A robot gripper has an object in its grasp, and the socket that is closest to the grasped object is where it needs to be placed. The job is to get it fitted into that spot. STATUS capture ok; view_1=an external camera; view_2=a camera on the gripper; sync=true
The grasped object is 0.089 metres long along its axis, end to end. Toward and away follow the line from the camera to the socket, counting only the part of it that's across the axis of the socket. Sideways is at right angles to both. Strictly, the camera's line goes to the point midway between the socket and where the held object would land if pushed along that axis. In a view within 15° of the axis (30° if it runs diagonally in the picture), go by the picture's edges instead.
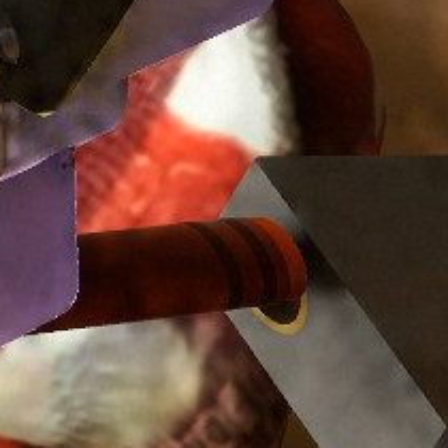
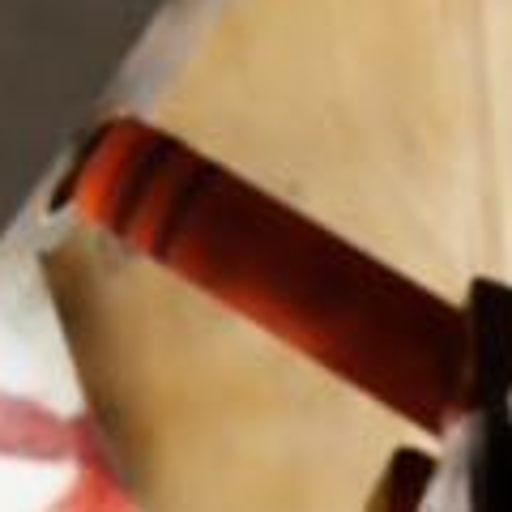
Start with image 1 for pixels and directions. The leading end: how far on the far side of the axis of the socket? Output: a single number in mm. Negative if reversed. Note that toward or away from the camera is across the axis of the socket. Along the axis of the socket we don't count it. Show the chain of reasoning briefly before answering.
Image 1: leading end at (279, 257), socket at (268, 276)
Image 2: leading end at (100, 158), socket at (84, 165)
Let g be the gap along the axis, d the offset away from image 1's camera, and s the offset downward in image 1
s ≈ -2.0 mm
In image 1 it looks -1.2 mm out along the axis: 0.75 g + 0.67 d = -1.2
In image 2 it looks -1.6 mm across the axis (down is positive): 0.62 d - 0.78 s = -1.6
Solving: g = 3.0 mm, d = -5.1 mm
Final answer: -5.1
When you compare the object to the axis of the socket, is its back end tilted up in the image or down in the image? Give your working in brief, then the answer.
Leading end at (279, 257)
20 mm back along its center line: (147, 272)
If it were straight, that would be at (139, 261)
The difference has a component of 11.3 px down in the image
At about 9.41 px/mm, that's 11.3 / 9.41 = 1.2 mm
Its back end leans asin(1.2 / 20) = 3° that way, so its leading end points up in the image
Final answer: down
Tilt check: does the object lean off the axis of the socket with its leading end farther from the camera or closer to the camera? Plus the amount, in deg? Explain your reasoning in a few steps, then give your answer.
If it were straight, the object would be seen about 48° from end-on
It's seen about 44° from end-on
Its back end leans 48 - 44 = 4° closer to the camera, so its leading end points farther from the camera
Final answer: farther, 4°
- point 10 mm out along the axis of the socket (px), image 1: (199, 278)
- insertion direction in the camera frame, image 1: [0.77, -0.03, 0.64]
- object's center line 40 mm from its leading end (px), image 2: (422, 357)
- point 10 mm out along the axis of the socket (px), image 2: (153, 218)
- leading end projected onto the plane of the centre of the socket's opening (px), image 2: (80, 143)
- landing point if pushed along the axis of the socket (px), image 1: (298, 257)
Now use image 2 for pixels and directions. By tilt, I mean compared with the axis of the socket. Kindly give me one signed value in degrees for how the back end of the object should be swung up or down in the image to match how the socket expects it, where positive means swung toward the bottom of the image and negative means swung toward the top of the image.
+5°
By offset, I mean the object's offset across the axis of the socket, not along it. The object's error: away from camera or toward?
Toward the camera.
